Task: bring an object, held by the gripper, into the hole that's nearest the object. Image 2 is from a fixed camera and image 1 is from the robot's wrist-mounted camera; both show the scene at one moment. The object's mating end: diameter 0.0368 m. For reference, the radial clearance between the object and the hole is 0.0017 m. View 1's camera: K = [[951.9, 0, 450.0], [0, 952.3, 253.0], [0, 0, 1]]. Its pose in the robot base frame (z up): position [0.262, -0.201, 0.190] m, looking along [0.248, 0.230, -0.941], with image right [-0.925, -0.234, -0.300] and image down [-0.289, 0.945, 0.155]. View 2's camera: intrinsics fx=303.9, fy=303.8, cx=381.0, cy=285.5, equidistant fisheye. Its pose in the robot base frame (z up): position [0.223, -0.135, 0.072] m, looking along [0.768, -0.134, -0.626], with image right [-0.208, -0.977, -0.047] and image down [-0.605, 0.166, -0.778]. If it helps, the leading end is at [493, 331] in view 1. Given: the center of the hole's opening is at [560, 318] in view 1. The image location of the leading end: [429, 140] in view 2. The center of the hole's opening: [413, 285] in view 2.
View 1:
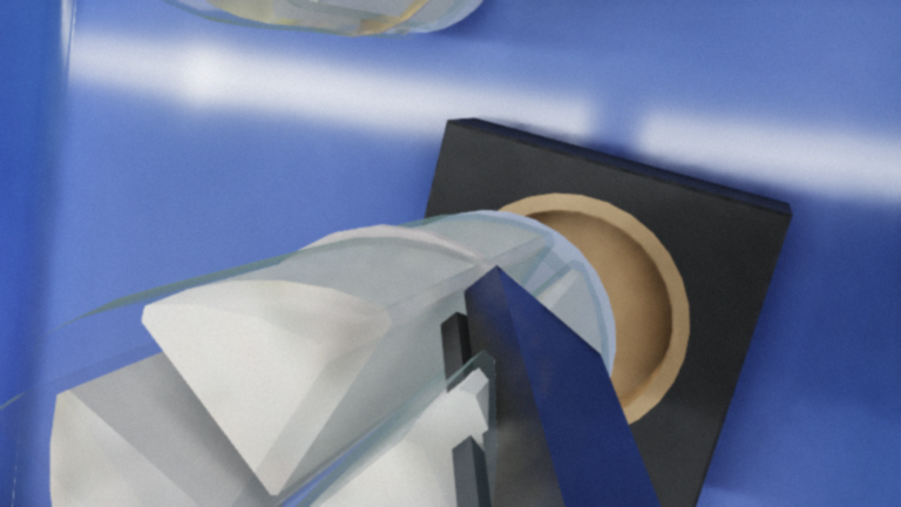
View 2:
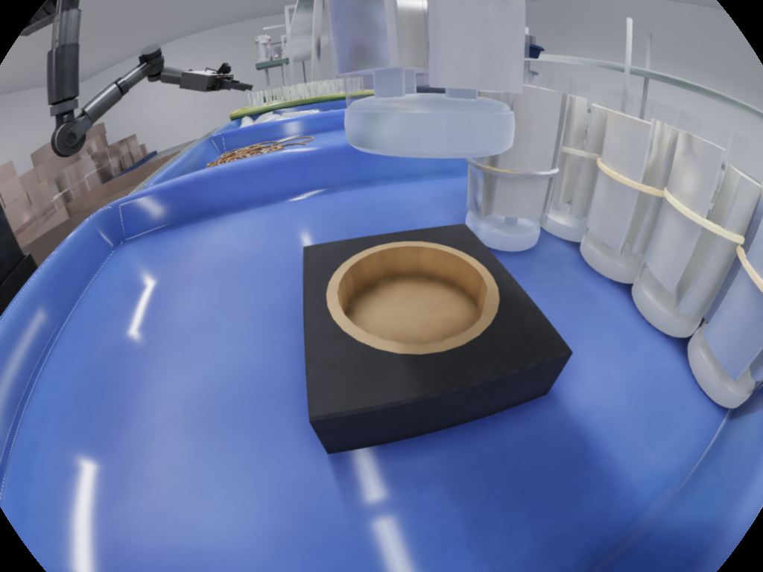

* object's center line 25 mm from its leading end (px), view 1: [438, 379]
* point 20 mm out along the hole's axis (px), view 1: [537, 345]
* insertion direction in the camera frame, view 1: [0.30, -0.15, 0.94]
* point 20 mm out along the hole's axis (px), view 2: [414, 217]
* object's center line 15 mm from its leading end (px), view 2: [428, 74]
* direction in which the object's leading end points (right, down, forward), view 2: [0.06, 0.79, 0.62]
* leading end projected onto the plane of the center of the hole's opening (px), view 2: [425, 272]
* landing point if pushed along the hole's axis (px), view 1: [545, 285]
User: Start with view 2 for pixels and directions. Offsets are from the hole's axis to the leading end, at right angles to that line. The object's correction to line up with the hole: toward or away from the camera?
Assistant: Toward
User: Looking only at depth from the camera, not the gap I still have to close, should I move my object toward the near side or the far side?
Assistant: Toward the near side.
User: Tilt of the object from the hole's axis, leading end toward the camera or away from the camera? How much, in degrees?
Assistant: toward, 1°
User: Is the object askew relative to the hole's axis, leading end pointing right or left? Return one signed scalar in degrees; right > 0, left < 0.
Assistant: 1
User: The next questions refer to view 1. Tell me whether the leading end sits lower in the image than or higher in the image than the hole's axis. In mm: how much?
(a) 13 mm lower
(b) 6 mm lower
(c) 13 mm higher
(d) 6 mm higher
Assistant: d
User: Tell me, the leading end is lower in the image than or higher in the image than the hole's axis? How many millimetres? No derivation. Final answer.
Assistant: higher, 6 mm
